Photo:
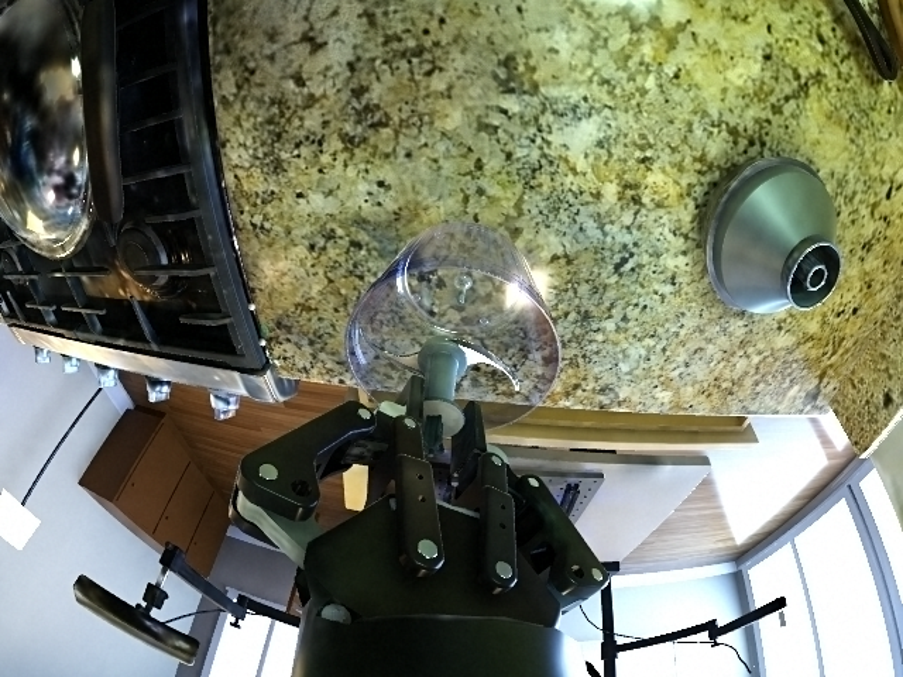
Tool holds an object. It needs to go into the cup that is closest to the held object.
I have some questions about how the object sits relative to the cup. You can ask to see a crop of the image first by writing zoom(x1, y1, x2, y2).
zoom(210, 170, 640, 600)
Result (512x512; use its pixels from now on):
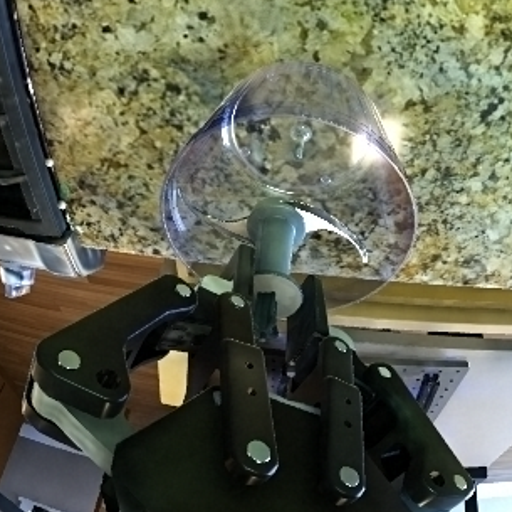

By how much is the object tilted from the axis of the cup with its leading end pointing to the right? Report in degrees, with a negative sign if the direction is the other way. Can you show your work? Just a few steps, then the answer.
Leading end at [277, 217]
50 mm back along its center line: [270, 286]
If it were straight, that would be at [263, 294]
The difference has a component of 5.8 px to the right
At about 2.39 px/mm, that's 5.8 / 2.39 = 2.4 mm
Its tail end leans asin(2.4 / 50) = 3° that way, so its leading end points to the left
Answer: -3

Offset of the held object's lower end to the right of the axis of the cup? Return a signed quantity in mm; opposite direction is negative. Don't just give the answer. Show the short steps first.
Leading end at [277, 217], cup at [286, 230]
Gap along the axis ≈ 1.8 mm
Pushed straight in, it lands at [277, 215]
Its miss has a component of 10.6 px to the left
Scale that way ≈ 1.96 px/mm
Offset = 10.6 / 1.96 = 5.4 mm
Answer: -5.4

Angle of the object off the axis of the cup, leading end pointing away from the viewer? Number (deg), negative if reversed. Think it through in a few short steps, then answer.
If it were straight, the object would be seen about 41° from end-on
It's seen about 35° from end-on
Its tail end leans 41 - 35 = 6° toward the viewer, so its leading end points away from the viewer
Answer: +6

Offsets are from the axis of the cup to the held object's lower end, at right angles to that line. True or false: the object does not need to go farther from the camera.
False

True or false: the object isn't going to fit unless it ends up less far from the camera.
False

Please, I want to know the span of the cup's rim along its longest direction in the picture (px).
251

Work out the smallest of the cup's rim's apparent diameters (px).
189

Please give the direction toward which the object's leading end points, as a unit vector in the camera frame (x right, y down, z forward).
[0.04, -0.54, 0.84]

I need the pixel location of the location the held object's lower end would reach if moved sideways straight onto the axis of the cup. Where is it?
[285, 232]

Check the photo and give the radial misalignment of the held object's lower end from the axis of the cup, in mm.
10.7
